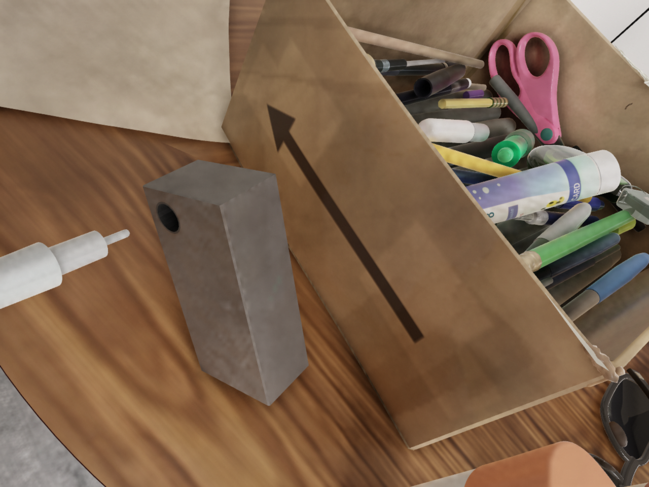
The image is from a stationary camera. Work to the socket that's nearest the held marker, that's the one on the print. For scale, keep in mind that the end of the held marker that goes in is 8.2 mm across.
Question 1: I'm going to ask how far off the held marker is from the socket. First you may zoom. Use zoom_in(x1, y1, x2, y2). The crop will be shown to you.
zoom_in(50, 140, 220, 310)
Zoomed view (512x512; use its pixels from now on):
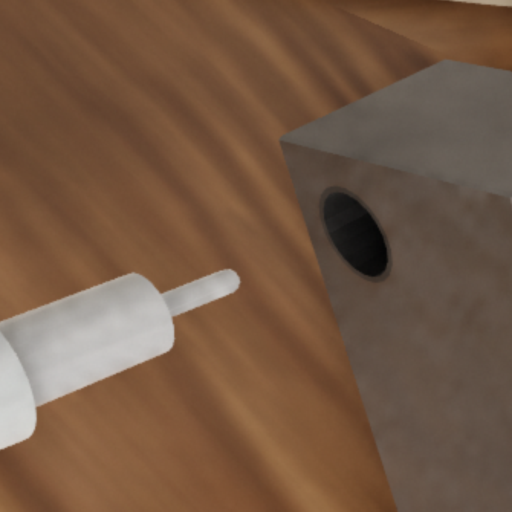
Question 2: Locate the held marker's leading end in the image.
(237, 277)
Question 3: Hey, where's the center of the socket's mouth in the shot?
(355, 234)
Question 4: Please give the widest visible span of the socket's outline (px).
95
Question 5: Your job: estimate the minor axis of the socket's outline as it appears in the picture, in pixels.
46
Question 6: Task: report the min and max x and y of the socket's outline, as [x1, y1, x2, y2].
[323, 192, 387, 276]
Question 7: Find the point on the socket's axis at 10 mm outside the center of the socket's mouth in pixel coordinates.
(277, 277)
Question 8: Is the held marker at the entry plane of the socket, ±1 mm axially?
No
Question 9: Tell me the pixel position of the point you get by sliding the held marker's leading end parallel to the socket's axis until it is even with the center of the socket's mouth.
(333, 226)
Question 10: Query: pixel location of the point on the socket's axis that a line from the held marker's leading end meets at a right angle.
(259, 286)
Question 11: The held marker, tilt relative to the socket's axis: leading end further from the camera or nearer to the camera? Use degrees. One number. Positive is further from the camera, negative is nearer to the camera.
4.0
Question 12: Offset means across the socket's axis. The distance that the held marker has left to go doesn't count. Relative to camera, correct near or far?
Near
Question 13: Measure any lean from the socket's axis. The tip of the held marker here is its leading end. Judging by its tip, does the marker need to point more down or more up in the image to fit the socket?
up
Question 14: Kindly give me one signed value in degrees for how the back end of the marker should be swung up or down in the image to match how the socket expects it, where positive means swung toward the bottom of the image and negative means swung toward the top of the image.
+5.7°
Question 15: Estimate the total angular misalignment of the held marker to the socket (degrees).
7.0
